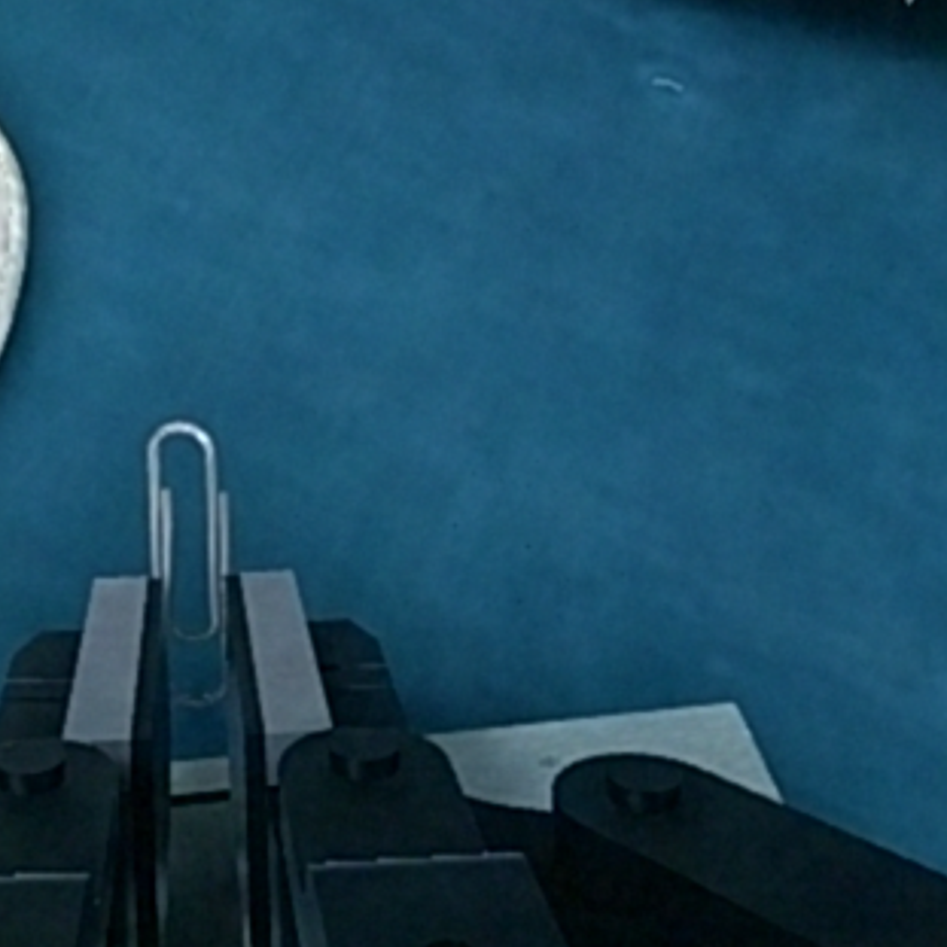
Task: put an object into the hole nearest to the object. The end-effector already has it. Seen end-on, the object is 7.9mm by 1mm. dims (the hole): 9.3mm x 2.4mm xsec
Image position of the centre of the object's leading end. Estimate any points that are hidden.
(195, 707)
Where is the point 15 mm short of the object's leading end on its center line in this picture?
(190, 559)
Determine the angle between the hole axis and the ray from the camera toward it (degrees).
63
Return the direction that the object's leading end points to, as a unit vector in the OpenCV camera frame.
[0.03, 1.00, 0.09]
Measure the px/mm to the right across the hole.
9.9
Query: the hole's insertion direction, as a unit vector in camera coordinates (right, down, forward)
[0.16, 0.98, 0.09]
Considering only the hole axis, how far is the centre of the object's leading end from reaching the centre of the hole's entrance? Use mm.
11.6 mm
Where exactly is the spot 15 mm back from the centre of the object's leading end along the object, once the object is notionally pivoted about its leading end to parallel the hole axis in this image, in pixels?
(170, 560)
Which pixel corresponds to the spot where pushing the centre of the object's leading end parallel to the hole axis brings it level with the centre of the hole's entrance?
(214, 818)
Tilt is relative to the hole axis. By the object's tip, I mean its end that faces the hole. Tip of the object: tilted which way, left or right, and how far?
8° to the left
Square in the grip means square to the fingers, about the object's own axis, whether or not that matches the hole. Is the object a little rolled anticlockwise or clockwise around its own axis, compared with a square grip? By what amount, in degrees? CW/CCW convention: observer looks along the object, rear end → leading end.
17 degrees clockwise
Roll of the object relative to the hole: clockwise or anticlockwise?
Clockwise
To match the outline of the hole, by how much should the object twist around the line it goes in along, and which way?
Anticlockwise, 9°.
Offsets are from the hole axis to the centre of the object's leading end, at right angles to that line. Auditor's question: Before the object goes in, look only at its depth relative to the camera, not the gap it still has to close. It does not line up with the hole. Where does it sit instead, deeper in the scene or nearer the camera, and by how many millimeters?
Nearer the camera, 4.8 mm
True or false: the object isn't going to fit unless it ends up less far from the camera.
False
